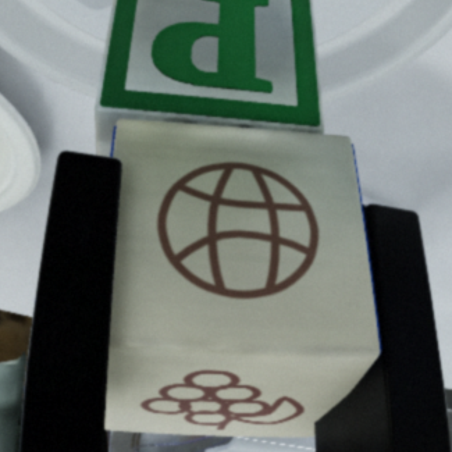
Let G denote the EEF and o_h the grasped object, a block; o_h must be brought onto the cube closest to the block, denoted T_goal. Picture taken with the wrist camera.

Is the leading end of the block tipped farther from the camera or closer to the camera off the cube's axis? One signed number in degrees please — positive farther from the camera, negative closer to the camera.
5
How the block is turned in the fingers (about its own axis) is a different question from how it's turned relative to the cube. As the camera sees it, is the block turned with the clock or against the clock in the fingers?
against
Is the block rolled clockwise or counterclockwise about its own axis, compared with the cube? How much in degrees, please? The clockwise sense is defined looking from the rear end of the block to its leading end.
1 degree counterclockwise
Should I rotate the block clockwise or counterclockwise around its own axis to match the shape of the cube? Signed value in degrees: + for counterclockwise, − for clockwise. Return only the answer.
-1
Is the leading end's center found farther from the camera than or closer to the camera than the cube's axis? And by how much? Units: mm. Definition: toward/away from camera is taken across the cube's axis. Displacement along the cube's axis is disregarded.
1.8 mm closer
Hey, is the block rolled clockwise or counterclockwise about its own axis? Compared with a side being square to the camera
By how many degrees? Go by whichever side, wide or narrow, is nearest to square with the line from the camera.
7 degrees clockwise
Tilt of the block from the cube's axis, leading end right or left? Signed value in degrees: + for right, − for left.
-1
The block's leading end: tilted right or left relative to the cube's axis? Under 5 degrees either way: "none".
none
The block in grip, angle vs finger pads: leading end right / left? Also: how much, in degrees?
0 degrees
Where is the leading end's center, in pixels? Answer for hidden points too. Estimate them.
(222, 196)
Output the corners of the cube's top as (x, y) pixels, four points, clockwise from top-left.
(92, 108), (327, 129), (281, 237), (97, 222)
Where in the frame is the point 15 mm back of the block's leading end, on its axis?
(222, 292)
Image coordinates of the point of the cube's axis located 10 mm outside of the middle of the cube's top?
(196, 244)
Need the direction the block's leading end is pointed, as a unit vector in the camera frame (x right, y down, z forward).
[0.00, -0.78, 0.62]
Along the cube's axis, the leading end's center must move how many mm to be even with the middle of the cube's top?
3.3 mm
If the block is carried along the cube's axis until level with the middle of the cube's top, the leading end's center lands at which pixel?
(223, 175)
